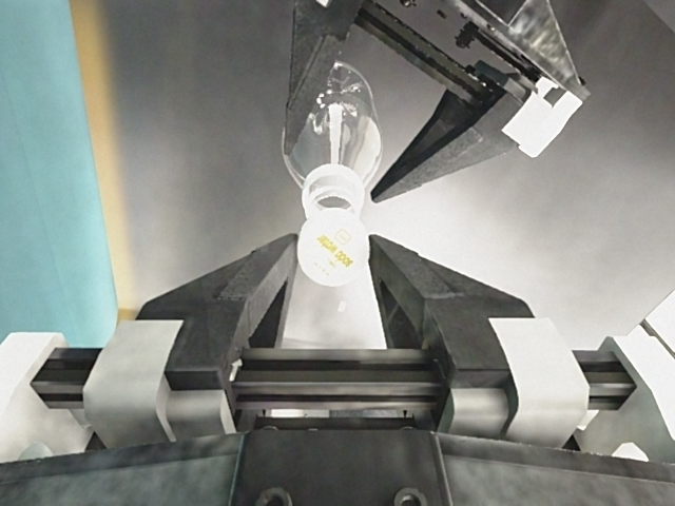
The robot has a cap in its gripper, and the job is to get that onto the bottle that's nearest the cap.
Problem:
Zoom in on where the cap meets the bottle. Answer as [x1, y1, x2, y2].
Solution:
[230, 180, 380, 330]
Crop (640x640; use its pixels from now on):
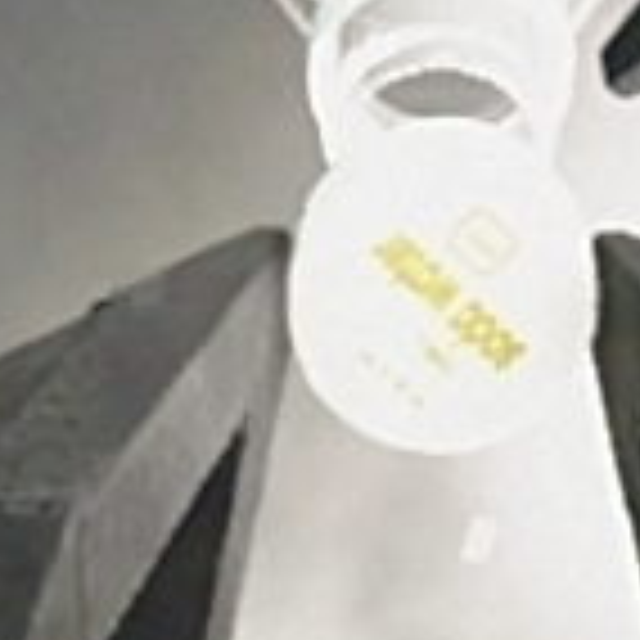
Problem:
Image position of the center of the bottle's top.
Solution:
(440, 154)
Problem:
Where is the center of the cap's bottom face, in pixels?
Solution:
(440, 261)
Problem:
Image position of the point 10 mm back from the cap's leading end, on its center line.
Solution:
(441, 285)
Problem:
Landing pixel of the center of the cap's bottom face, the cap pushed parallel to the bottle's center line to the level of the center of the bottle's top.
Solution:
(440, 182)
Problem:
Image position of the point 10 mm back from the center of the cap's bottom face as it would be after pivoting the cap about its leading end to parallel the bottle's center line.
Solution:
(441, 320)
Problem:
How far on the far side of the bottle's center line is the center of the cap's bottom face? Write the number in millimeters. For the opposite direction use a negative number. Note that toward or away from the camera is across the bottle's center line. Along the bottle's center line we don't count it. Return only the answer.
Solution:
3.8
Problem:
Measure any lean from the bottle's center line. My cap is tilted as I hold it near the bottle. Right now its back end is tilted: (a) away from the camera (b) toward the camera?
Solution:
b
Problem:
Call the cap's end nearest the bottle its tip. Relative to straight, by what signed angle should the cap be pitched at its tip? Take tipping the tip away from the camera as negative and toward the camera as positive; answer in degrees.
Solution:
+22°
